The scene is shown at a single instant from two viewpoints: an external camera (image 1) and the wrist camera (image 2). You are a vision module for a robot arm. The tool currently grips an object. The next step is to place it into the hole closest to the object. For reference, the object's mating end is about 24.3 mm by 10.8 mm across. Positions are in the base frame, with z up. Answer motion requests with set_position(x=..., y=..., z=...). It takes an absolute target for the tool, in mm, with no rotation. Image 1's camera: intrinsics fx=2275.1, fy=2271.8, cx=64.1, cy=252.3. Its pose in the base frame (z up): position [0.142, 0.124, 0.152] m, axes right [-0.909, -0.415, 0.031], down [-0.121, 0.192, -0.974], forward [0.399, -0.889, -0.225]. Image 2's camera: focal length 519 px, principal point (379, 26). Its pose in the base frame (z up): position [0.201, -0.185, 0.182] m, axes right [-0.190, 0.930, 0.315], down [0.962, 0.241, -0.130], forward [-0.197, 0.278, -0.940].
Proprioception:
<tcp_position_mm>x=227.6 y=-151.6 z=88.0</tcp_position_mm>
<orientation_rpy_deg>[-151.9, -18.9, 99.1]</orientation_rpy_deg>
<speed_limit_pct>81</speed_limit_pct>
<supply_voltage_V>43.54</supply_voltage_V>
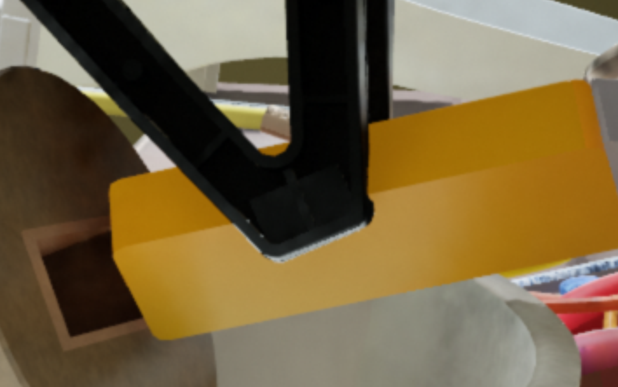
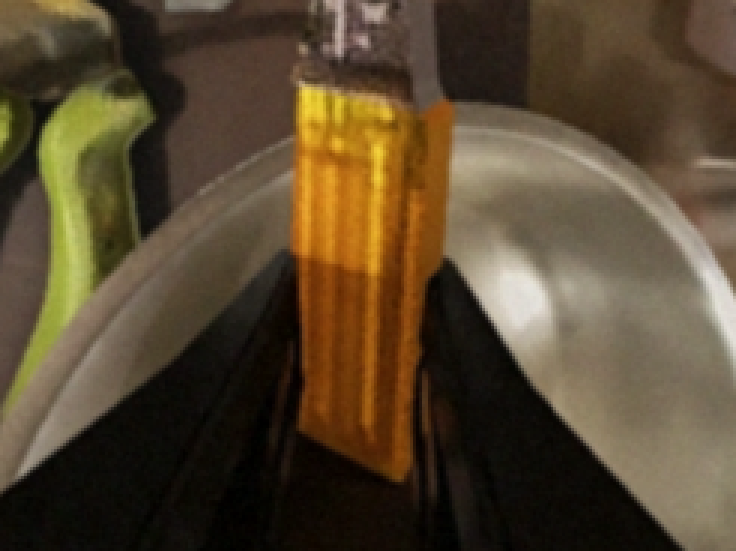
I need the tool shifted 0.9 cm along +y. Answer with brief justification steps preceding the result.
Now at x=227.6 y=-151.6 z=88.0
Move by x=0.0 y=9.0 z=0.0
x: 227.6 + 0.0 = 227.6
y: -151.6 + 9.0 = -142.6
z: 88.0 + 0.0 = 88.0
So: set_position(x=227.6, y=-142.6, z=88.0)
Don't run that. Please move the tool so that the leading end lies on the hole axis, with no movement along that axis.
set_position(x=227.7, y=-148.2, z=88.1)
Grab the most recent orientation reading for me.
[-151.9, -18.9, 99.1]
